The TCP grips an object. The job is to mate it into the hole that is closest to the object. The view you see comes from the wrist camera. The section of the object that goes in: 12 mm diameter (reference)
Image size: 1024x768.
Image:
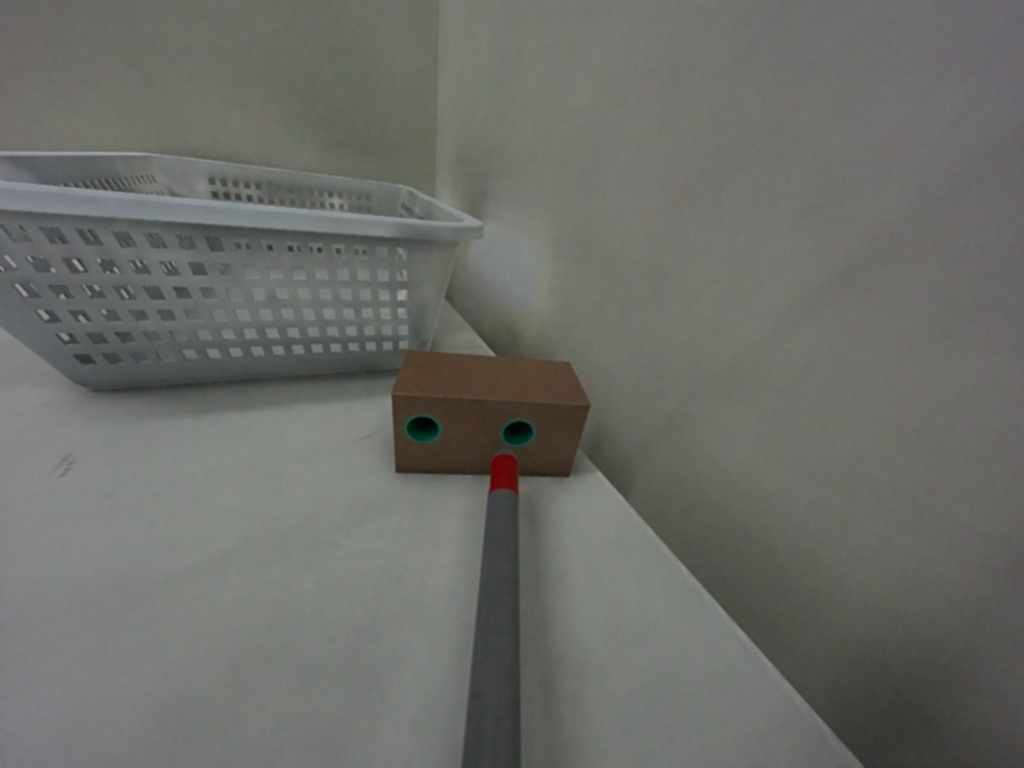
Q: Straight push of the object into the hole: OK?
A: Not yet. Swing the object's rear end 6° to the right and 5° away from the viewer, pivoting on its leading end. Move the object 7.2 mm to the right and 1.2 mm away from the viewer. Then push it straight in.
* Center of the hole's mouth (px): (518, 433)
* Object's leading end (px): (505, 454)
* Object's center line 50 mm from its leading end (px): (500, 556)
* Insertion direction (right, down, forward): [-0.09, -0.52, 0.85]
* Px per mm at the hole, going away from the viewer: 1.6
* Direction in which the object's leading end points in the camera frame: [0.01, -0.46, 0.89]
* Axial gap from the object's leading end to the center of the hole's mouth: 14.3 mm
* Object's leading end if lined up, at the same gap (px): (521, 454)
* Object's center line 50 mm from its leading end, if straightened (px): (517, 562)
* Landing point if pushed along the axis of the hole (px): (502, 433)
